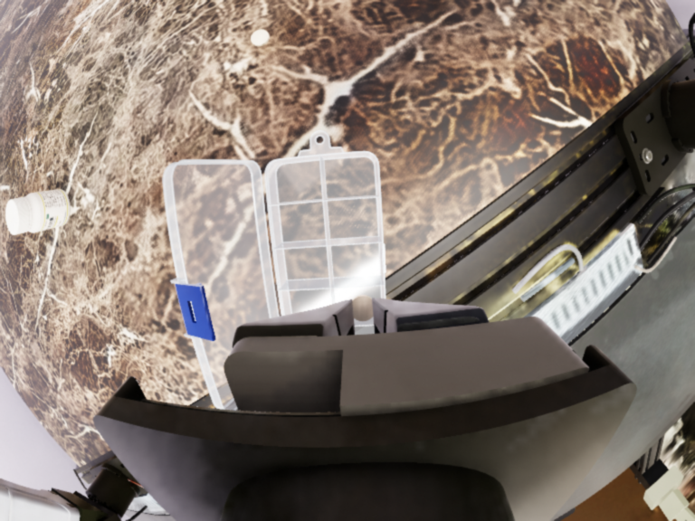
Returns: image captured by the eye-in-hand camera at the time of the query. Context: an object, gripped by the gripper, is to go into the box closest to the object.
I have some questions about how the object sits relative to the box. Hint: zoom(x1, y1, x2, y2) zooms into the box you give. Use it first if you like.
zoom(310, 210, 440, 340)
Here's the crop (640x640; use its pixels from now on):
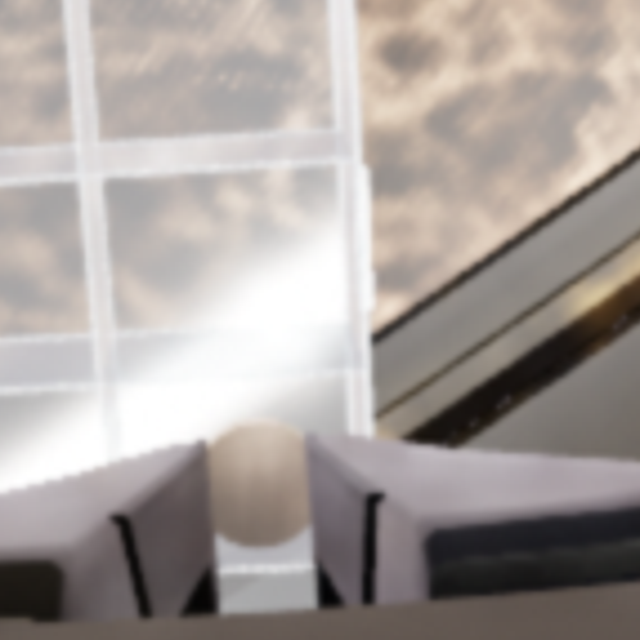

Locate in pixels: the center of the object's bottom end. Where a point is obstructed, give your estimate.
[258, 475]

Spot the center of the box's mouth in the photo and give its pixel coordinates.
[225, 274]

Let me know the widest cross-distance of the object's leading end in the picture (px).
128 px

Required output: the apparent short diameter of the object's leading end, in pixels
121 px

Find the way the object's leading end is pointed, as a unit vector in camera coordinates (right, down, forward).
[0.01, -0.13, 0.99]

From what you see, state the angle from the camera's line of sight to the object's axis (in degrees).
16°

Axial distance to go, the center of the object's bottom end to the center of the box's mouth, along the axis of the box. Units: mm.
34.0 mm

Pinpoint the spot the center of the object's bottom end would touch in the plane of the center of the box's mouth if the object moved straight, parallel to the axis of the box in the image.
[253, 359]

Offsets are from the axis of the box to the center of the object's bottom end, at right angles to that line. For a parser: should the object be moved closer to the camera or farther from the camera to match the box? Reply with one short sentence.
It should be moved closer to the camera.

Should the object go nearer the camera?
Yes

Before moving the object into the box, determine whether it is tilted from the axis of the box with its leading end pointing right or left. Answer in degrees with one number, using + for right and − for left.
-1

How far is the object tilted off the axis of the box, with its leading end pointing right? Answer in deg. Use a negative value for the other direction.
-1

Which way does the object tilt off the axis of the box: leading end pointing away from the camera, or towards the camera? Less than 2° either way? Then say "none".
Away

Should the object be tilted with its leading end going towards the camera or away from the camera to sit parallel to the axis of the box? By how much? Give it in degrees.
Towards, 7°
